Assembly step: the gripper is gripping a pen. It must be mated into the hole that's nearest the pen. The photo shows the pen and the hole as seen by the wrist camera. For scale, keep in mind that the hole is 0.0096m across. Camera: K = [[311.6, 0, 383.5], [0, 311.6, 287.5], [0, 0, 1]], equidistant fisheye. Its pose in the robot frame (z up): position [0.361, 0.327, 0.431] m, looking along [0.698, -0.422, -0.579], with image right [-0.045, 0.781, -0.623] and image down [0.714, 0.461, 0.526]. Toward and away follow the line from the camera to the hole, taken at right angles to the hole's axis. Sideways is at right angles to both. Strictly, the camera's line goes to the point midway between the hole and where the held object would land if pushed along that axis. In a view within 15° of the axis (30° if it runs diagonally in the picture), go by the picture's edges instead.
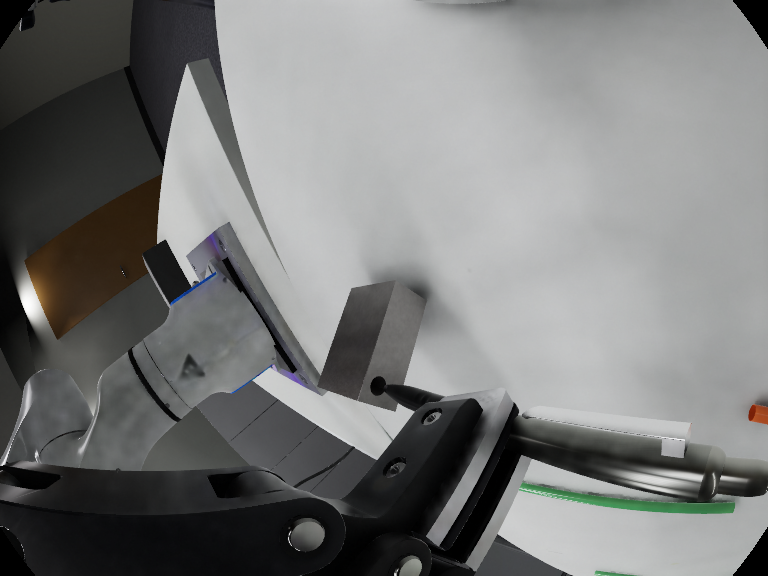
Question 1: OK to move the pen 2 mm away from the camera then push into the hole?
Not yet. Swing the pen's tail end 4° up in the image and 17° away from the camera, pivoting on its leading end. Then make that move, and push it straight in.

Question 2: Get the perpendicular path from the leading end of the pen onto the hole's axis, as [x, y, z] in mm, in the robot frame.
[1.1, 0.9, -1.3]

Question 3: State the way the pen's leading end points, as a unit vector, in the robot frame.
[0.76, -0.61, -0.22]

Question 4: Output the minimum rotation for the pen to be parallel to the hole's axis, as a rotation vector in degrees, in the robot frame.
[-10, -8, -12]

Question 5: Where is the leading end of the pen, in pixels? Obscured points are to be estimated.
(386, 388)

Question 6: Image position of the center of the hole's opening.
(378, 386)

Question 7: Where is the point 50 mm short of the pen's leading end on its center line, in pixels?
(448, 411)

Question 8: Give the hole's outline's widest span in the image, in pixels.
20 px

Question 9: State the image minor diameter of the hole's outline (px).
16 px

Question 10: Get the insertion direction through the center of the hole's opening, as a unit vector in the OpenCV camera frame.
[-0.63, 0.10, 0.77]

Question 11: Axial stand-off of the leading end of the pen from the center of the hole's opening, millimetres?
9 mm

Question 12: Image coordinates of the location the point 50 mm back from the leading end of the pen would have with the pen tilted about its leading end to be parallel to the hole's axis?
(480, 406)
